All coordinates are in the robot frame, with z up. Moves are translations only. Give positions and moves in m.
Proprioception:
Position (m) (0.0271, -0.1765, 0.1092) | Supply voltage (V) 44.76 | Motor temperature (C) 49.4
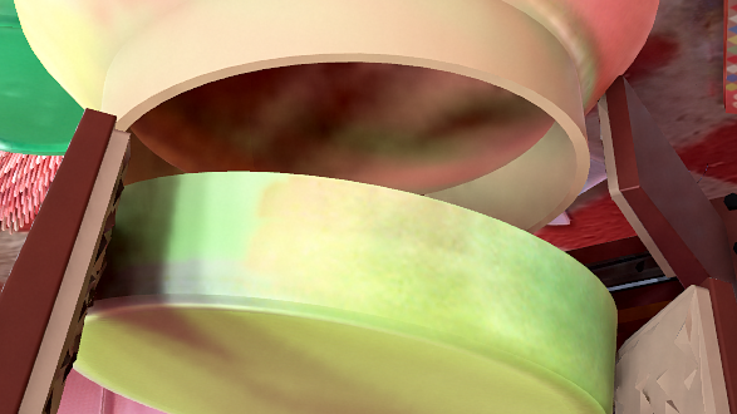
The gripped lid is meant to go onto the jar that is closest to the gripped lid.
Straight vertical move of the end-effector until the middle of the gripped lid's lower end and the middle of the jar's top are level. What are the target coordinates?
(0.0271, -0.1765, 0.0922)
